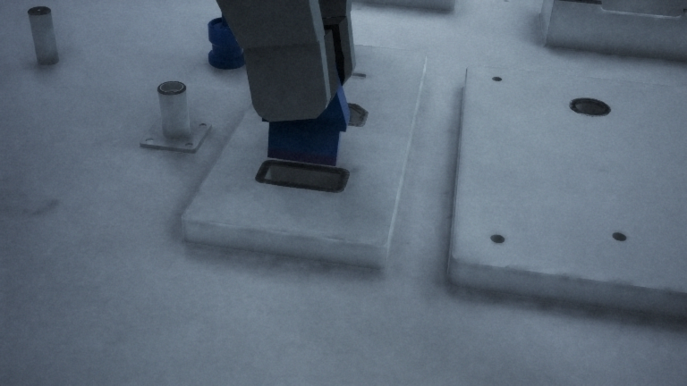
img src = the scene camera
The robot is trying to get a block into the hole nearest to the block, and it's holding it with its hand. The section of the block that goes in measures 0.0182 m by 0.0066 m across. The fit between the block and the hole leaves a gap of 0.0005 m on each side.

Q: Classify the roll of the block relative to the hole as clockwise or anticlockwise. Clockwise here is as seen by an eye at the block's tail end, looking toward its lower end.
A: anticlockwise

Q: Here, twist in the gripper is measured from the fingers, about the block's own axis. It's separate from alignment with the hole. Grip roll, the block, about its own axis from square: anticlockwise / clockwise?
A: anticlockwise

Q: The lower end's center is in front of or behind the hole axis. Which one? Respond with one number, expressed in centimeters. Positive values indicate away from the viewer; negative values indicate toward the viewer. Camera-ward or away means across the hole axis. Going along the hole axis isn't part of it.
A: 0.15

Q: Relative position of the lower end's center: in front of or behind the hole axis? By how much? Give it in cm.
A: behind, 0.15 cm

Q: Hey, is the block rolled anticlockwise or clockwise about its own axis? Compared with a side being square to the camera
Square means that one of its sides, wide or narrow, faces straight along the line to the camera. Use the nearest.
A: clockwise

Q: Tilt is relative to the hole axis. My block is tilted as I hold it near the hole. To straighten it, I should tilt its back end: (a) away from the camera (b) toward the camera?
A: b
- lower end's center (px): (303, 157)
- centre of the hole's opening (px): (302, 175)
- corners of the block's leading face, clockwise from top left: (271, 148), (338, 157), (335, 166), (267, 157)
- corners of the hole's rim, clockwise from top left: (270, 164), (340, 172), (336, 187), (263, 178)
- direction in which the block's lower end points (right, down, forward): [-0.10, 0.90, 0.42]
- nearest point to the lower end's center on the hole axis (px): (302, 160)
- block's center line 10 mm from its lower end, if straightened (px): (303, 124)
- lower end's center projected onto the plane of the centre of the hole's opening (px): (303, 172)
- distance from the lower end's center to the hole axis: 0.15 cm
